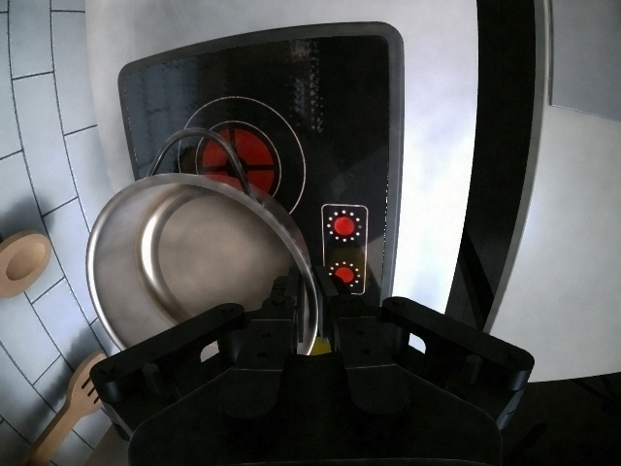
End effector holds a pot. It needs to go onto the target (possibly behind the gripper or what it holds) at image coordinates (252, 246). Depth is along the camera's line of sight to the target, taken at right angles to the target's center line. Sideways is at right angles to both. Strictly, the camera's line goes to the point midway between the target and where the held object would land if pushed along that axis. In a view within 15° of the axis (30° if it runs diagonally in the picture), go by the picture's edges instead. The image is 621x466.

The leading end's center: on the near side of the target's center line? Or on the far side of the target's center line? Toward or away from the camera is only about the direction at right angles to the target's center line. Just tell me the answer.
near side

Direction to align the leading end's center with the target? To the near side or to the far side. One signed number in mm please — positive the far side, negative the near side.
+2.0

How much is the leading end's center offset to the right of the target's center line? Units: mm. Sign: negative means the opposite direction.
-8.6

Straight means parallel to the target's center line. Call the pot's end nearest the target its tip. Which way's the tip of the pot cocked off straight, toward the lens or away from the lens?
Away

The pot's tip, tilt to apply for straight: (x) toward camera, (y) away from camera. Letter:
x
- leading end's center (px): [220, 265]
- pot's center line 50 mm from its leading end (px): [187, 305]
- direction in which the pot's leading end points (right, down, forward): [0.05, -0.28, 0.96]
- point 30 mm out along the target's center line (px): [234, 269]
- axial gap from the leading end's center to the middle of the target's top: 37.4 mm
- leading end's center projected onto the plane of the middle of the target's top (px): [244, 236]
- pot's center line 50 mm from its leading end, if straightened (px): [176, 319]
